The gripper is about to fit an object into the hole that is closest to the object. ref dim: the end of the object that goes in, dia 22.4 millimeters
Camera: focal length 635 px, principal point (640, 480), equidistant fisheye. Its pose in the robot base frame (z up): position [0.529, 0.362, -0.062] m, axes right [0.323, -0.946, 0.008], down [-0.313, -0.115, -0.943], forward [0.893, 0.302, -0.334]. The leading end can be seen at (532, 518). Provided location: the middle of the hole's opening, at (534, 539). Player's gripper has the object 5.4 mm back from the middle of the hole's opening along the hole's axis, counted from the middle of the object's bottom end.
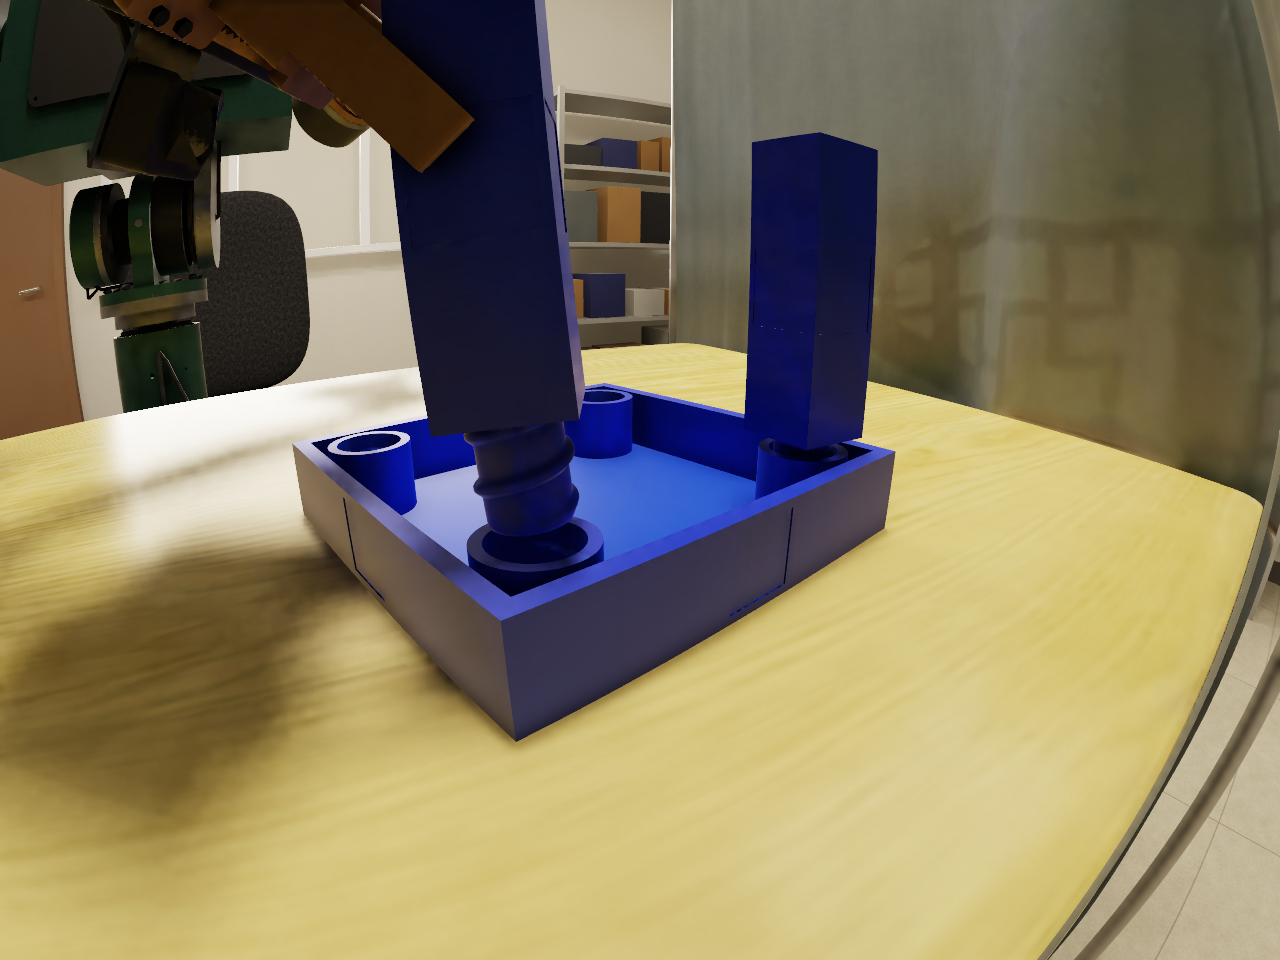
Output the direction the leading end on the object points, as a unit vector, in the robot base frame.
[0.04, -0.10, -0.99]
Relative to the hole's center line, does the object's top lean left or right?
Left
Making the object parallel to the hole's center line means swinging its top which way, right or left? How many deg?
Right, 6 degrees
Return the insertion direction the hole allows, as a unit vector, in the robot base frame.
[0.00, 0.00, -1.00]
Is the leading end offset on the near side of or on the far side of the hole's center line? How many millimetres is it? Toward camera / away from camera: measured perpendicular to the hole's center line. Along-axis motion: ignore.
Near side, 0.4 mm
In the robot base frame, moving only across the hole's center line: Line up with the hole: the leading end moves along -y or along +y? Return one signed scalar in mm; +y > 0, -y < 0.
-0.1
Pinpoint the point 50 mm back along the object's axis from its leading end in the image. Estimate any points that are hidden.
(498, 294)
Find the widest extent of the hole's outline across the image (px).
107 px
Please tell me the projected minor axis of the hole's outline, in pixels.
45 px
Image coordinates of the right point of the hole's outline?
(588, 536)
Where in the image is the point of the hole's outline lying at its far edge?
(533, 518)
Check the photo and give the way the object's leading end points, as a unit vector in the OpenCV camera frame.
[0.10, 0.94, 0.34]
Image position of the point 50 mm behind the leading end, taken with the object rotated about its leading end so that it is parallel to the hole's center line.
(523, 291)
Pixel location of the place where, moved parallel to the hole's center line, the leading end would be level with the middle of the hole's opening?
(533, 540)
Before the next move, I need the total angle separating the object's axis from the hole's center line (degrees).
6 degrees
